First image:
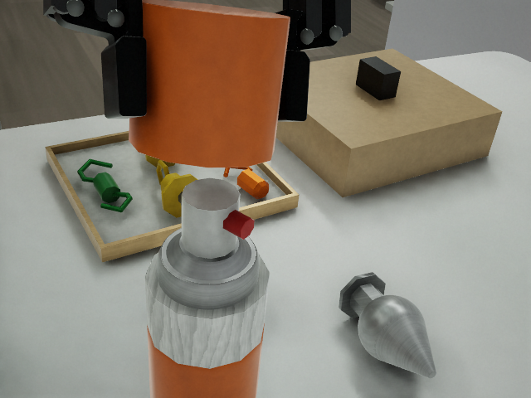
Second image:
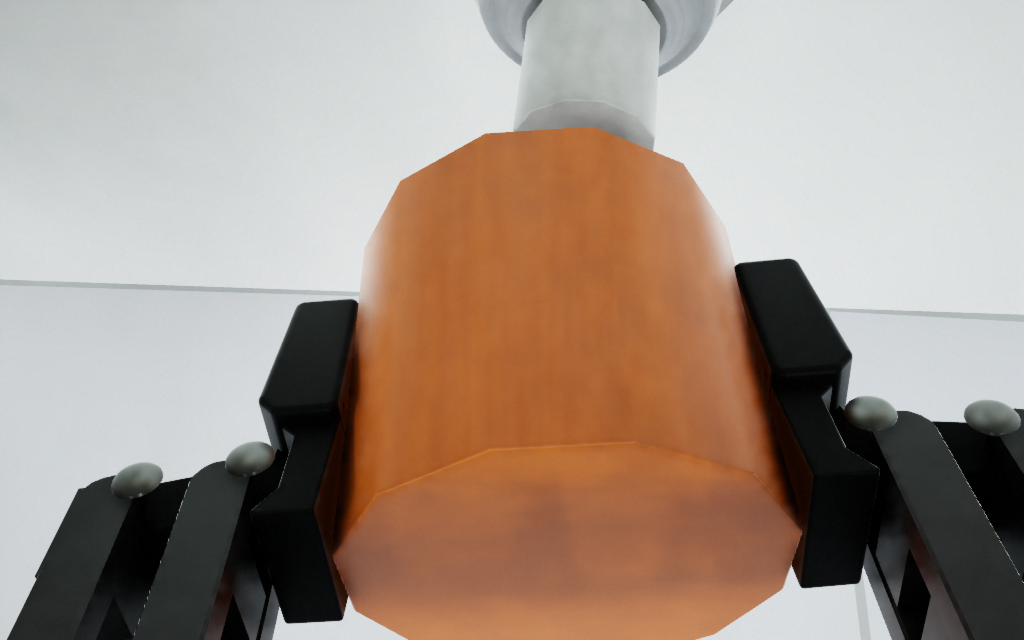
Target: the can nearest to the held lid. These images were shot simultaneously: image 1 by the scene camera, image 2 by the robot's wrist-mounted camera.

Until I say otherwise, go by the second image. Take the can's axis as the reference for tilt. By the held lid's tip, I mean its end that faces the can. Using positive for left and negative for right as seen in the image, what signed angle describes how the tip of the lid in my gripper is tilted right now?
7°
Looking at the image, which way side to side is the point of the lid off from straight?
Left
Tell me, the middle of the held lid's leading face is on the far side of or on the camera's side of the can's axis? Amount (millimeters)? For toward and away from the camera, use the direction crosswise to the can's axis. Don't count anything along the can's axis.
Far side, 0.8 mm
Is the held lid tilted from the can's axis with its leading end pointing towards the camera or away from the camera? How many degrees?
Away, 14°
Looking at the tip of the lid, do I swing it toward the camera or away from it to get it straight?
Toward
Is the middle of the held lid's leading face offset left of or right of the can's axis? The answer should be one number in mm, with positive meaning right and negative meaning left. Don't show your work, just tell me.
-3.3
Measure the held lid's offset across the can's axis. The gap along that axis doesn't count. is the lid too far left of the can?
yes
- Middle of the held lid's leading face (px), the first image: (202, 146)
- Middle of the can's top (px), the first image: (211, 193)
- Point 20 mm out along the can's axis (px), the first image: (212, 138)
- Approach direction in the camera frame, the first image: [-0.08, 0.82, 0.57]
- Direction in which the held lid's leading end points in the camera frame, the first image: [-0.11, 0.94, 0.32]
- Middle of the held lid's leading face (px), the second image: (545, 269)
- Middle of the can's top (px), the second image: (583, 148)
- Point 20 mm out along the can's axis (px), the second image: (571, 282)
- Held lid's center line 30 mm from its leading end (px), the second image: (560, 482)
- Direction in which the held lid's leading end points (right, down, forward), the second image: [-0.03, -0.75, 0.67]
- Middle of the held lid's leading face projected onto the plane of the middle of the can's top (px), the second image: (557, 149)
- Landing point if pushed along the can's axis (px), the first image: (201, 196)
